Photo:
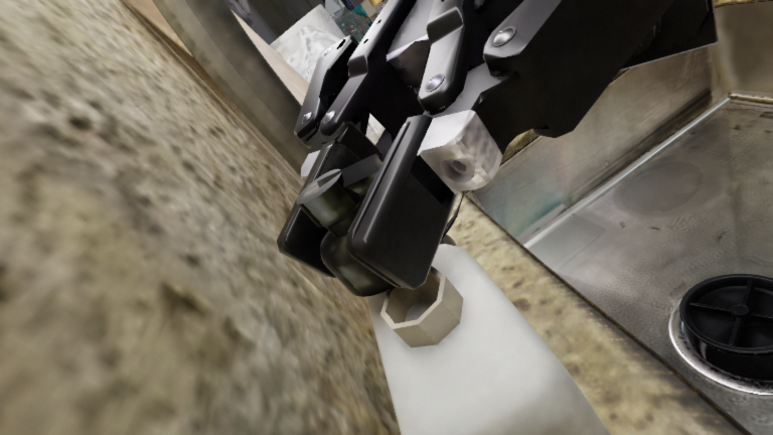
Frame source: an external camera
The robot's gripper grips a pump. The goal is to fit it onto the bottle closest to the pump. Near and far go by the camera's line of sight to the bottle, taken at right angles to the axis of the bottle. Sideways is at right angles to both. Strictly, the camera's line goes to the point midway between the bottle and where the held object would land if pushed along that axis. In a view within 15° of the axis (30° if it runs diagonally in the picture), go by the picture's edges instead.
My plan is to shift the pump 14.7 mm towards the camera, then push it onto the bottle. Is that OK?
Yes. It's already straight, so go ahead.
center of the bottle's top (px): (412, 295)
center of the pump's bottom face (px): (385, 265)
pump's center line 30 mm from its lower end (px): (319, 187)
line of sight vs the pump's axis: 59 degrees
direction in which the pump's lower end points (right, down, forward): [0.56, 0.71, 0.43]
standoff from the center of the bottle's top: 3.0 mm
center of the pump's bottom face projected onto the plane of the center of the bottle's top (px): (391, 272)
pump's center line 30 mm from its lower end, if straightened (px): (317, 189)
